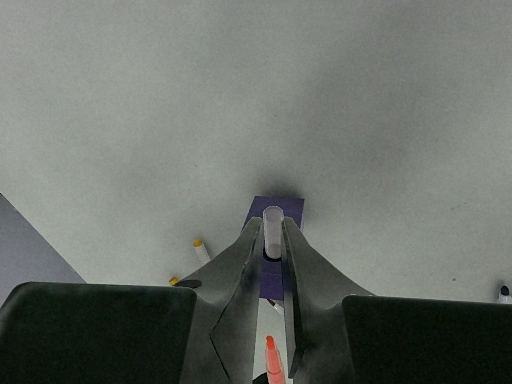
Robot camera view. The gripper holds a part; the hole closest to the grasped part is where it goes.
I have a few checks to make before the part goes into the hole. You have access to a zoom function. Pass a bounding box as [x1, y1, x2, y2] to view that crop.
[230, 190, 330, 290]
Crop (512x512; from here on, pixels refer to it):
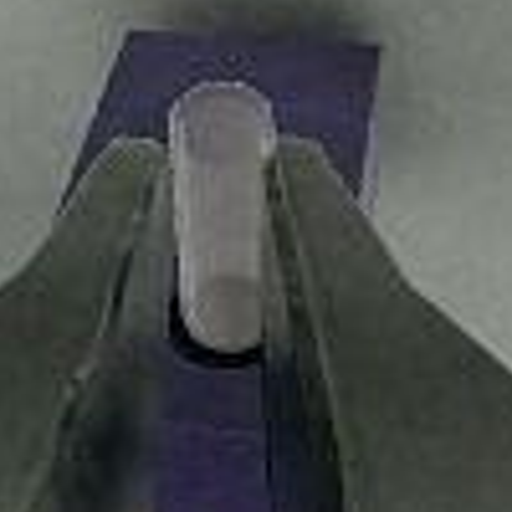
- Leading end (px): (229, 308)
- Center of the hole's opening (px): (230, 320)
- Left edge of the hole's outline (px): (162, 323)
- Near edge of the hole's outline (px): (232, 369)
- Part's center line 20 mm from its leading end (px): (224, 209)
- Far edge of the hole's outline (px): (227, 274)
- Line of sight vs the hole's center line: 47°
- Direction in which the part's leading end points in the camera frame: [0.07, 0.62, 0.78]
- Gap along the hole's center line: 1.7 mm
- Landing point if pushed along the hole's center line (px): (229, 320)
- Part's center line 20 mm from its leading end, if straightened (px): (220, 157)
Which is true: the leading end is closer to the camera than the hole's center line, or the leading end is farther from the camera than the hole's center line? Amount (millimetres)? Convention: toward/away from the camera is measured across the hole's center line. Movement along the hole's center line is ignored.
0.0 mm
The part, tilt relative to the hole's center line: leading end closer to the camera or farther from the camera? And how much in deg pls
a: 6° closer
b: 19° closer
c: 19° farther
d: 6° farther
c
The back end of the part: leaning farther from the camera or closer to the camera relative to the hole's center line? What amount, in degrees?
19° closer
